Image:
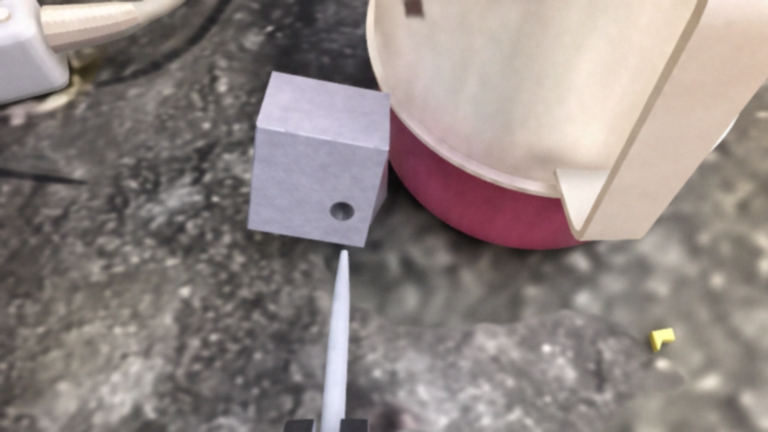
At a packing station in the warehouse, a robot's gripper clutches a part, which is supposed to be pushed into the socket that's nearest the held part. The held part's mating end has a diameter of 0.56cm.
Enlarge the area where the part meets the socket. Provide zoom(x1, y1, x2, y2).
zoom(210, 150, 390, 330)
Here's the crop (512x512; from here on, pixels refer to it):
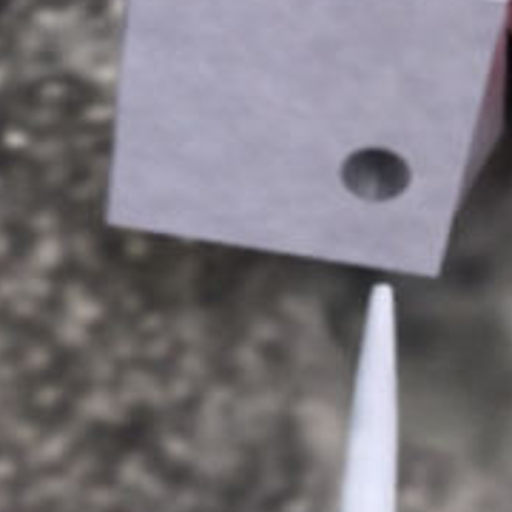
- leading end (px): (382, 291)
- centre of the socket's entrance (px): (375, 174)
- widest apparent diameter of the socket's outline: 67 px
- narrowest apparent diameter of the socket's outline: 50 px
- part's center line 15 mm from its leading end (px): (375, 388)
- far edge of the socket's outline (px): (373, 199)
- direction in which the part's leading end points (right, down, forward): [0.00, -0.68, 0.73]
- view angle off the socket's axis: 41°
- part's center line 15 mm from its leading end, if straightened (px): (373, 385)
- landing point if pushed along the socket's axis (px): (387, 232)
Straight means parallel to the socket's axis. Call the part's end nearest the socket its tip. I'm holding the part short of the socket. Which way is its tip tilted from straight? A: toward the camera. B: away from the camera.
A
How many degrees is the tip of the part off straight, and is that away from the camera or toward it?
2°, toward the camera
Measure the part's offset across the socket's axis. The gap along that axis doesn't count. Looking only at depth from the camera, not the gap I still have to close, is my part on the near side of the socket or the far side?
It's on the far side.
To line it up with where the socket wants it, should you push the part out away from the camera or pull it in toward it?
Pull in
